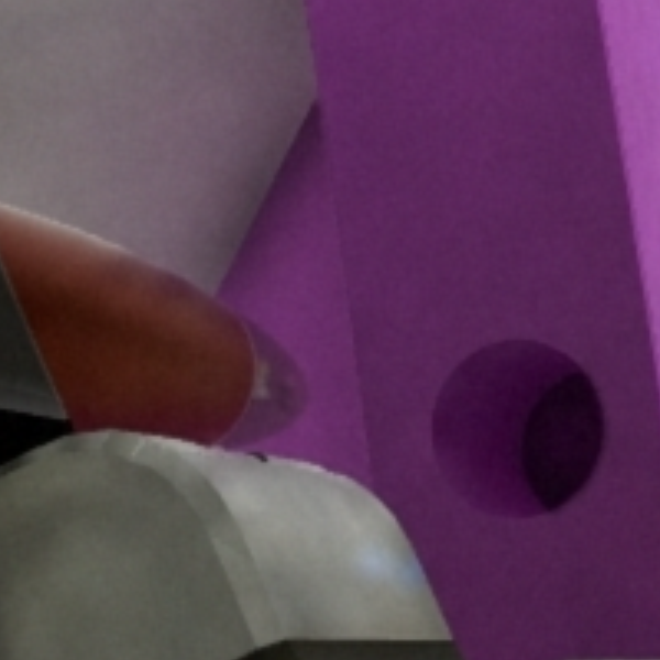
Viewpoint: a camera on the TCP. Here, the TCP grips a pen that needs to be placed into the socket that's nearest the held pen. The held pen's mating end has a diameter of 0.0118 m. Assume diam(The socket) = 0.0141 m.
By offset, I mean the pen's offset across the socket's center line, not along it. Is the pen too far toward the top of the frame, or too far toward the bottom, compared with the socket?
Too far toward the bottom

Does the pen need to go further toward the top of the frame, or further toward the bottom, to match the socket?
Further toward the top

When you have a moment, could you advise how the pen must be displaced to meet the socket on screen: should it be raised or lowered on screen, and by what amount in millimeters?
Raised, 1.6 mm

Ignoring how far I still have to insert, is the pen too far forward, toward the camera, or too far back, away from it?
It's too far back.

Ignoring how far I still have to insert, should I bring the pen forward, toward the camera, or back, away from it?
I should bring it forward.
